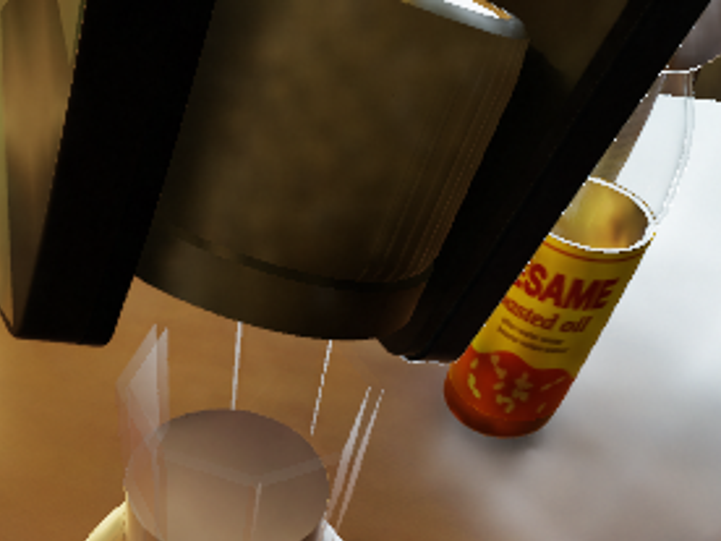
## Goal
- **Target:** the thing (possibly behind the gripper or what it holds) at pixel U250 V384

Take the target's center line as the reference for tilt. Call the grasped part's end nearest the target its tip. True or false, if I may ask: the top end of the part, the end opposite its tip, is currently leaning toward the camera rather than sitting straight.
False
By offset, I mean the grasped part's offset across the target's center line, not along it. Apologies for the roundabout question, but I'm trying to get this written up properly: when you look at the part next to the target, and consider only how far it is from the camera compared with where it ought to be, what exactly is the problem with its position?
It's too far from the camera
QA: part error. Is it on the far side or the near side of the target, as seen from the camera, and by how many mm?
Far side, 1.1 mm
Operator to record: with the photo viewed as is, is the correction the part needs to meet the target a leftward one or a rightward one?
Rightward
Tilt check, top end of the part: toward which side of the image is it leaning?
Right
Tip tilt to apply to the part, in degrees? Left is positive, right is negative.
-13°
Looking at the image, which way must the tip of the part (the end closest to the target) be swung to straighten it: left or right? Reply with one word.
right
